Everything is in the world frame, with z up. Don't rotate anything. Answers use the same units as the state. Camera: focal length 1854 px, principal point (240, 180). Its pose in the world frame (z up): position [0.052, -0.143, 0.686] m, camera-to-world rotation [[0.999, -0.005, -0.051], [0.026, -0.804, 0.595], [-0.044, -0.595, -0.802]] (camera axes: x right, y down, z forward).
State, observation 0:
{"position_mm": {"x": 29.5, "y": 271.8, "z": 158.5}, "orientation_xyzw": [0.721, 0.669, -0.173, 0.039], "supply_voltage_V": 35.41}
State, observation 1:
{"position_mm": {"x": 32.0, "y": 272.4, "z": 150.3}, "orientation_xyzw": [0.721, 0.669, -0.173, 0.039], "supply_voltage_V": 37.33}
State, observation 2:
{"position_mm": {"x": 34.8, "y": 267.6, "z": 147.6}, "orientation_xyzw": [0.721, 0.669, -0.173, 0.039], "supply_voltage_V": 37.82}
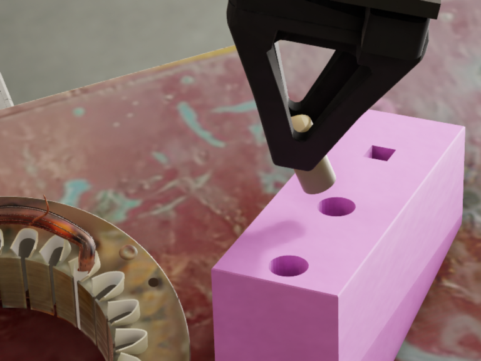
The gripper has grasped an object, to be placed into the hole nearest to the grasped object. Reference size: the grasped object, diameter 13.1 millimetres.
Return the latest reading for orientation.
[0.721, 0.669, -0.173, 0.039]
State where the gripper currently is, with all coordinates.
{"x": 34.8, "y": 267.6, "z": 147.6}
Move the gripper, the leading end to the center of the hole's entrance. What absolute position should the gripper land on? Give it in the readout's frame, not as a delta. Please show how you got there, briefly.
Now at {"x": 34.8, "y": 267.6, "z": 147.6}
Move by {"x": 6.2, "y": -0.1, "z": -14.7}
x: 34.8 + 6.2 = 41.0
y: 267.6 - 0.1 = 267.5
z: 147.6 - 14.7 = 132.9
Final answer: {"x": 41.0, "y": 267.5, "z": 132.9}
